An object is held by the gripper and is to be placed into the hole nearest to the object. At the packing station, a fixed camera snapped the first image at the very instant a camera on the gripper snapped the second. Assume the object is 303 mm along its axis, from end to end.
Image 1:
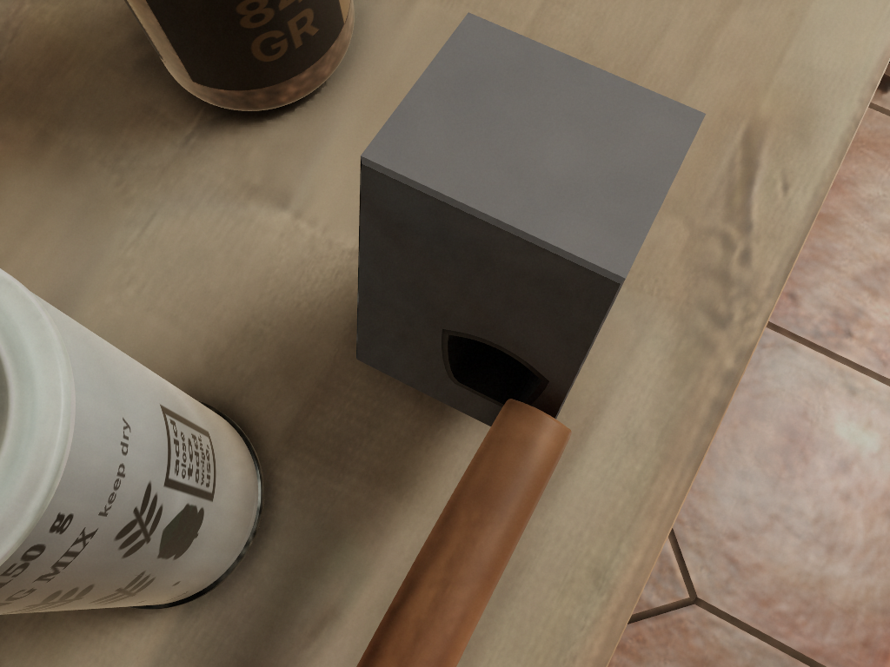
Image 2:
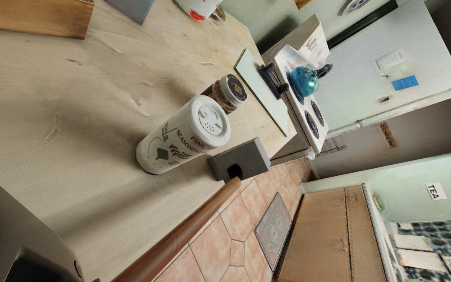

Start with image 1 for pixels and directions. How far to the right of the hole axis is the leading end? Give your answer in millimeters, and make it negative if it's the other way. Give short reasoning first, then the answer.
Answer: Leading end at (538, 419), hole at (489, 372)
Gap along the axis ≈ 2.9 mm
Pushed straight in, it lands at (545, 406)
Its miss has a component of 64.5 px to the right
Scale that way ≈ 5.65 px/mm
Offset = 64.5 / 5.65 = 11.4 mm
Answer: 11.4

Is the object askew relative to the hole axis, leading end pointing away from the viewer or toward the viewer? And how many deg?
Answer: toward, 11 deg

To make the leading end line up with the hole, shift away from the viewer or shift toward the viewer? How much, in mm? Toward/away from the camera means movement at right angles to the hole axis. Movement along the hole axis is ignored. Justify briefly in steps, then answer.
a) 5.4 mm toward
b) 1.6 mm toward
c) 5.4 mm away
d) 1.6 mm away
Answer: Image 1: leading end at (538, 419), hole at (489, 372)
Image 2: leading end at (236, 181), hole at (234, 171)
Let g be the gap along the axis, d the offset away from image 1's camera, and s the offset to the right in image 1
s ≈ 11.4 mm
In image 1 it looks 3.1 mm out along the axis: 0.88 g + 0.47 d - 0.02 s = 3.1
In image 2 it looks 7.6 mm out along the axis: 0.42 g + 0.79 d + 0.45 s = 7.6
Solving: g = 2.9 mm, d = 1.6 mm
Answer: b

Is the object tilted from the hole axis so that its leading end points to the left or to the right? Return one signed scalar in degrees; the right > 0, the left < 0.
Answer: 1

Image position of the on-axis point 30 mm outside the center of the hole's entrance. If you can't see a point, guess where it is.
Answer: (410, 516)

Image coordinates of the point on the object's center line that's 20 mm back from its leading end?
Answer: (485, 519)

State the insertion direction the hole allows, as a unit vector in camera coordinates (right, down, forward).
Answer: [0.45, -0.75, 0.48]

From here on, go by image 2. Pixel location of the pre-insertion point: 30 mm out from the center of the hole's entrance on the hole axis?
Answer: (227, 180)

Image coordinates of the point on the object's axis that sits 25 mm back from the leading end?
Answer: (227, 189)

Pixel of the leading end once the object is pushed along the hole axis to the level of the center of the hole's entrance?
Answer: (237, 180)

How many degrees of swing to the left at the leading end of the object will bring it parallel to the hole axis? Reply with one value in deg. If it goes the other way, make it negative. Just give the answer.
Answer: 11

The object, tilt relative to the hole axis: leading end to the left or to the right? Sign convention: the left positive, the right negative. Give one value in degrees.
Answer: -11

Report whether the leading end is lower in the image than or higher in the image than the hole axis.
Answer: lower

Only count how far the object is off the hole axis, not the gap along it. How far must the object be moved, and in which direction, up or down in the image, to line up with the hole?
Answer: 11.1 mm up
